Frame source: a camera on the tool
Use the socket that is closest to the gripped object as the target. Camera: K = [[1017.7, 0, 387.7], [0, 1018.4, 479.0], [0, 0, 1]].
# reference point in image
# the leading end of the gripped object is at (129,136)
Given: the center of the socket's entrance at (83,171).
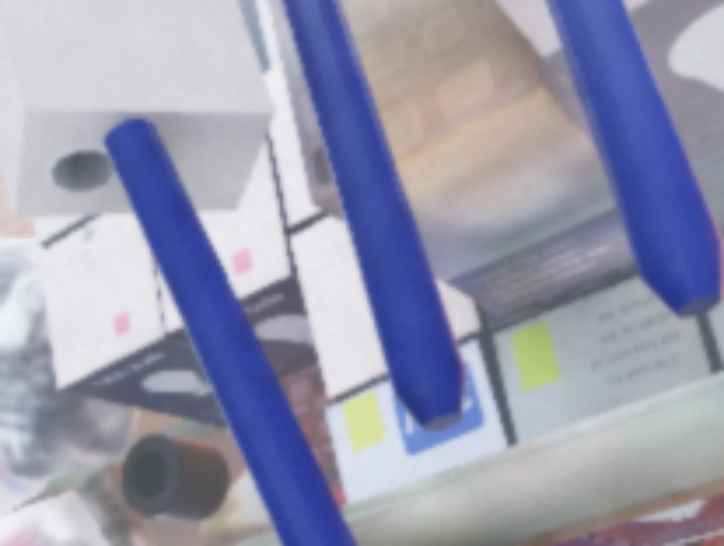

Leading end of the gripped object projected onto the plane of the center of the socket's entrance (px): (126,125)
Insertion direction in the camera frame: [-0.31, -0.90, 0.30]
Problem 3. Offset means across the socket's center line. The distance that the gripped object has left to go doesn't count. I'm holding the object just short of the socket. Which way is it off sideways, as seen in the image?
Right.
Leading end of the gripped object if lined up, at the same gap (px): (86,182)
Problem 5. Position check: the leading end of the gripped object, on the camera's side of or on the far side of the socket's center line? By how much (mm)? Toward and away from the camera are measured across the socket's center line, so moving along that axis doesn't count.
Camera's side, 8.0 mm
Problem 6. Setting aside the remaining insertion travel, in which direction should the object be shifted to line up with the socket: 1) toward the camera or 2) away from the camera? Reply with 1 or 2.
2
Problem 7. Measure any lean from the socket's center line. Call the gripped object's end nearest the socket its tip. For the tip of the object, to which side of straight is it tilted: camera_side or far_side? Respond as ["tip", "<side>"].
["tip", "camera_side"]
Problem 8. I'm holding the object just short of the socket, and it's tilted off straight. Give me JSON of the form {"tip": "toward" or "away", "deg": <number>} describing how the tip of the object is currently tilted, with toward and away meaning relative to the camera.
{"tip": "toward", "deg": 6}
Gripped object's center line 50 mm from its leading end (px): (271,443)
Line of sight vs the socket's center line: 52 deg
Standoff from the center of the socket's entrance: 2.0 mm
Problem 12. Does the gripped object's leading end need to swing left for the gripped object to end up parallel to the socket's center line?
No
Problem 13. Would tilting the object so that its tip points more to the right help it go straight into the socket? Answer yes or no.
yes
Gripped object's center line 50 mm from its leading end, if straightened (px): (221,447)
